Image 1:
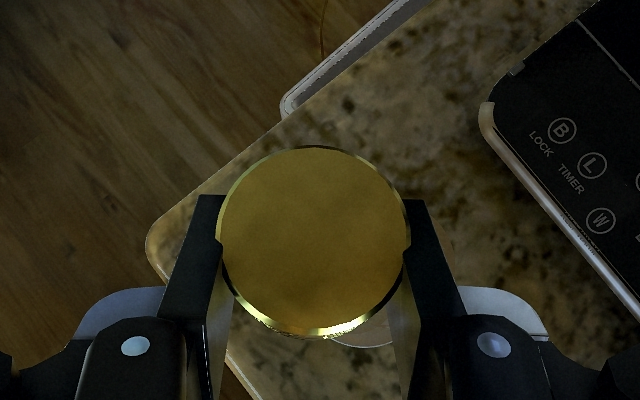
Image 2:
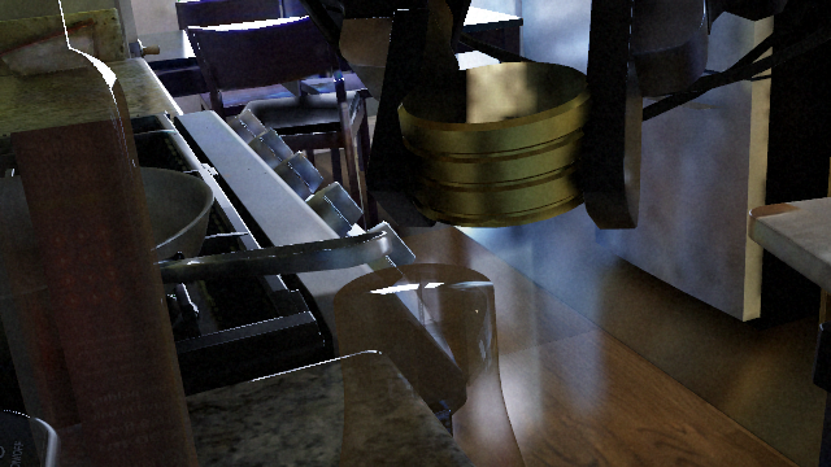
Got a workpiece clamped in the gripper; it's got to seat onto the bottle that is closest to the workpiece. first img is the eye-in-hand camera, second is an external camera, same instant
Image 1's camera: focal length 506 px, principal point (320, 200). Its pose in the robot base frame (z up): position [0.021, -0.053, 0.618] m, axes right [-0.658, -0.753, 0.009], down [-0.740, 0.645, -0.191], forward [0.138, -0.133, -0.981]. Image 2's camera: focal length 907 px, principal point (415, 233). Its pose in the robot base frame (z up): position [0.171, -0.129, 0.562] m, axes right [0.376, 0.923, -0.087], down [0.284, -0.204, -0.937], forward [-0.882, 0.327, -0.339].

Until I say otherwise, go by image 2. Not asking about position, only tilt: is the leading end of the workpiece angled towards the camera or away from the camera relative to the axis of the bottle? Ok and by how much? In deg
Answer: away, 6°
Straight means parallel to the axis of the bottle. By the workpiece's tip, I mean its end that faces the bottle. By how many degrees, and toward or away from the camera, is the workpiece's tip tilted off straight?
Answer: 6 degrees, away from the camera.
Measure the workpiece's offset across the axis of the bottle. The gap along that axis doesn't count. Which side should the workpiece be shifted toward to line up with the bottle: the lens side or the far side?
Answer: the far side
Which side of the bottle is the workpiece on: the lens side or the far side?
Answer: the lens side
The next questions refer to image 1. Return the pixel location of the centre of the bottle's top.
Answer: (391, 263)
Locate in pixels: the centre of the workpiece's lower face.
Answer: (312, 255)
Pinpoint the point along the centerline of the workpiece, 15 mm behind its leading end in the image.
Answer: (313, 237)
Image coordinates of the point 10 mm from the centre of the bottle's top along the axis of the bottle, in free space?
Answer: (398, 260)
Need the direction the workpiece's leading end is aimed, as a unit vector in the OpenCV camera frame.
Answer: [-0.03, 0.31, 0.95]
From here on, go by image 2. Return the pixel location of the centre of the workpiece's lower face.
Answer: (505, 186)
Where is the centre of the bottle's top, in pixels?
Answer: (413, 293)
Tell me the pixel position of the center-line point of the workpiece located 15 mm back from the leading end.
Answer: (496, 109)
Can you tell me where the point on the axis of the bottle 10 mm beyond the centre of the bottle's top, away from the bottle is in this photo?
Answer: (409, 247)
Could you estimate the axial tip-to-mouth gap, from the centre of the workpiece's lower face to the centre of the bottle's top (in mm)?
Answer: 22.8 mm
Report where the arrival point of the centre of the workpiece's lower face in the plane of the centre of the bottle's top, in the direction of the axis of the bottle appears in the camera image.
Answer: (511, 299)
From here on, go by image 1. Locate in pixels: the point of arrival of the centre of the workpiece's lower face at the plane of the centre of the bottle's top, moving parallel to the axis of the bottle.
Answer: (312, 262)
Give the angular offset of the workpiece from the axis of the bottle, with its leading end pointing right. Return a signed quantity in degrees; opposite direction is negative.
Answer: -1
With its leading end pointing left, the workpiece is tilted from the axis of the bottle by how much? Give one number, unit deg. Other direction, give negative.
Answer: 1
